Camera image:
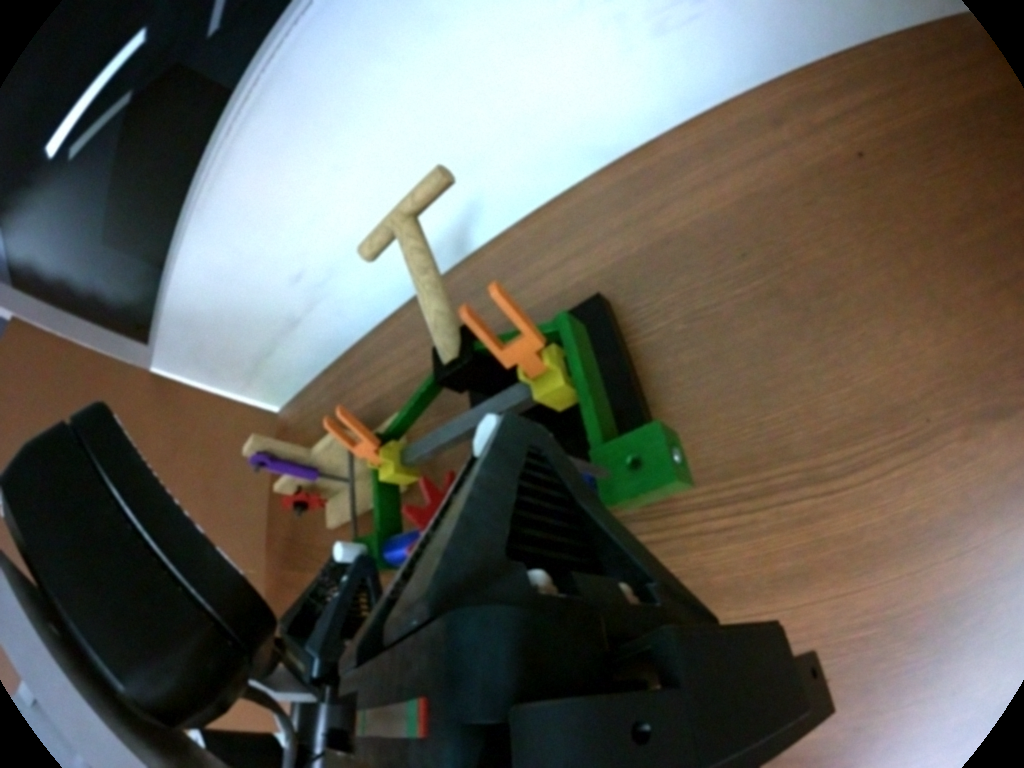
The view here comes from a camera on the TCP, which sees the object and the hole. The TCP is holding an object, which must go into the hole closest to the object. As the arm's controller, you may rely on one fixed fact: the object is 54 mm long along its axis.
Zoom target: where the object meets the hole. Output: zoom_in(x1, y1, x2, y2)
zoom_in(570, 430, 670, 530)
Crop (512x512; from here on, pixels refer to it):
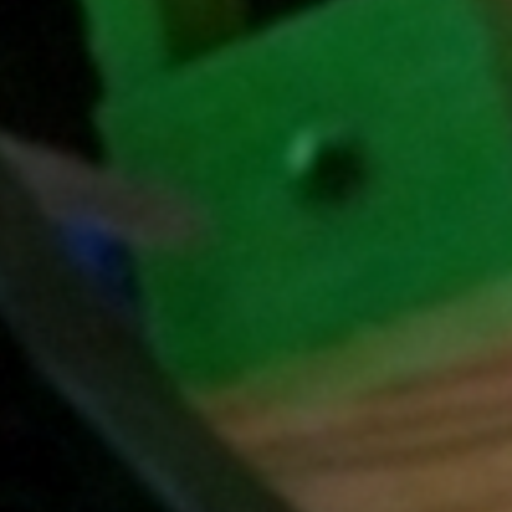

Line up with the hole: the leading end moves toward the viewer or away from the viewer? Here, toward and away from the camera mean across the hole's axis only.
away

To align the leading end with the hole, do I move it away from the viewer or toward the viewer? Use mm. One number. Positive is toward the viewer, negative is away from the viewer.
-1.9

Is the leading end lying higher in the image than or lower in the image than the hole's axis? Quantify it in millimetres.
lower, 7.4 mm

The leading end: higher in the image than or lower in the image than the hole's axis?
lower

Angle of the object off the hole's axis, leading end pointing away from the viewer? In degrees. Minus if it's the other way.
-20

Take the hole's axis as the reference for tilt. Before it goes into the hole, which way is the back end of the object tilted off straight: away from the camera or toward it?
The back end is tilted 20° away from the camera.

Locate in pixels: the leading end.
(205, 230)

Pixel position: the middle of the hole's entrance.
(330, 170)

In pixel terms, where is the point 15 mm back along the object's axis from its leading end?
(52, 184)

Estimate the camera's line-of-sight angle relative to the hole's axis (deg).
25°

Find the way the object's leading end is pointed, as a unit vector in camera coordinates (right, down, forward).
[0.84, 0.34, 0.42]

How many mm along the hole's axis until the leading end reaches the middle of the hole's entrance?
22.1 mm

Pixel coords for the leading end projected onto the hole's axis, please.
(214, 128)

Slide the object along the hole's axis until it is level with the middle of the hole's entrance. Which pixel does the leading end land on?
(322, 260)
